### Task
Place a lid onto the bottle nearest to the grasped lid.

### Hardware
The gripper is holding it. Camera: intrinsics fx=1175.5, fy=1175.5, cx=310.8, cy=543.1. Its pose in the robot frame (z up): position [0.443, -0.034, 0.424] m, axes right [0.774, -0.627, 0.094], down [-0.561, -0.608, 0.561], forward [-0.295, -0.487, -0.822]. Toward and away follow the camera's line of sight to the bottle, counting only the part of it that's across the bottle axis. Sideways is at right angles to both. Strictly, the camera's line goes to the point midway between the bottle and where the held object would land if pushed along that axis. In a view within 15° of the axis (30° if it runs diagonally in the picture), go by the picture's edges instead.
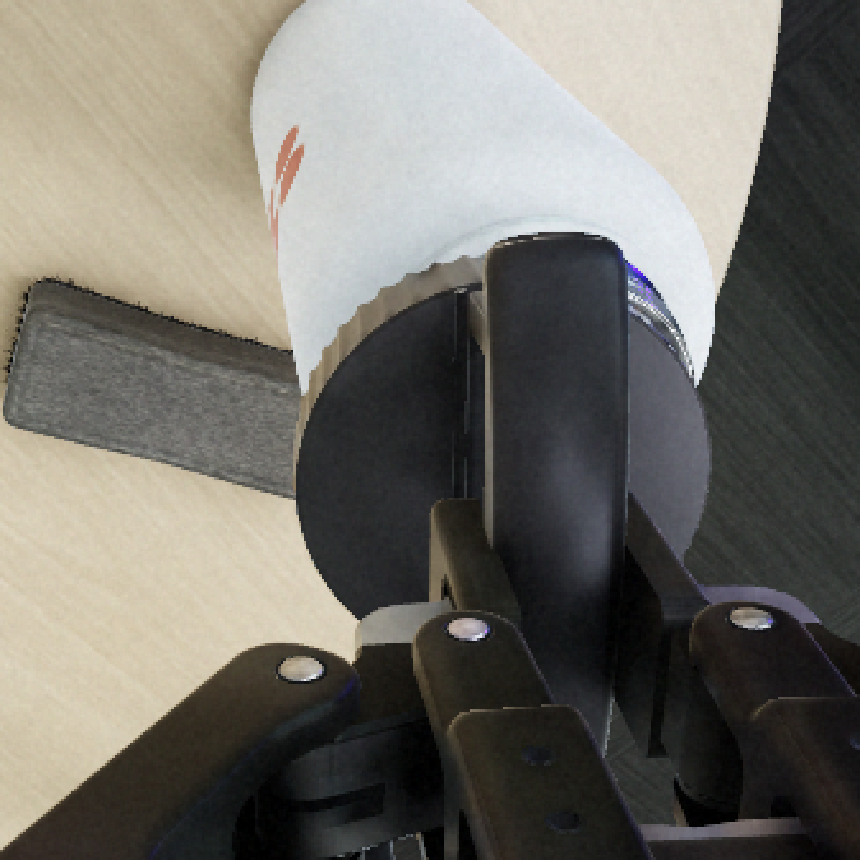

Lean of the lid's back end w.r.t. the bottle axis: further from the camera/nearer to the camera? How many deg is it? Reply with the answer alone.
nearer, 10°
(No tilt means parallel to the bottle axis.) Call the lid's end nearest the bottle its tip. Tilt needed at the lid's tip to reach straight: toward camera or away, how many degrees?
Toward, 10°
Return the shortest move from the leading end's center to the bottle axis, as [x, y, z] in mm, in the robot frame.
[10.1, -12.7, 0.0]
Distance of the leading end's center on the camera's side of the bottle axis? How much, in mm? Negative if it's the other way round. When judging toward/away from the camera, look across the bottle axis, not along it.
10.5
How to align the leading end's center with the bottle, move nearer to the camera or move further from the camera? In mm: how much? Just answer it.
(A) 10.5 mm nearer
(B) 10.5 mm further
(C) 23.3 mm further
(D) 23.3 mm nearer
B
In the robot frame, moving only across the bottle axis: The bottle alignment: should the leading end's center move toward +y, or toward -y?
-y
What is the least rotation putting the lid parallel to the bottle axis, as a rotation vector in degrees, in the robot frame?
[10, -2, 0]
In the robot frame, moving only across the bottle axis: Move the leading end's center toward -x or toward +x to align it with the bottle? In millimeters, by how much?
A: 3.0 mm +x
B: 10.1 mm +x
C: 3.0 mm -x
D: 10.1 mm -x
B
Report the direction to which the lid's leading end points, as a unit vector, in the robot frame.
[-0.04, -0.18, -0.98]
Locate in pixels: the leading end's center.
(484, 443)
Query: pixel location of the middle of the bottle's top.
(549, 423)
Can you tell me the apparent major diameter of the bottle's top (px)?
308 px
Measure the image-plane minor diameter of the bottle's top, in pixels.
252 px
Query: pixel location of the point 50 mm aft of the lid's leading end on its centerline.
(535, 566)
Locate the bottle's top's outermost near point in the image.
(491, 299)
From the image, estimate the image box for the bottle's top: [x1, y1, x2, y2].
[400, 281, 697, 545]
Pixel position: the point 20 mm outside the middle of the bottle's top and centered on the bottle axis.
(579, 476)
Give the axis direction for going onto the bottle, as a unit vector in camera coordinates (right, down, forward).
[-0.09, -0.56, 0.82]
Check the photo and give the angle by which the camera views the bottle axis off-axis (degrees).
33°
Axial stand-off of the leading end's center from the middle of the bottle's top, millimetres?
12.7 mm
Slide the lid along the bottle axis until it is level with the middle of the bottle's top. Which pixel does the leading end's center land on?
(469, 410)
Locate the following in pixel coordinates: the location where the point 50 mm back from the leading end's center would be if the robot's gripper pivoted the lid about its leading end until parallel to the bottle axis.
(558, 612)
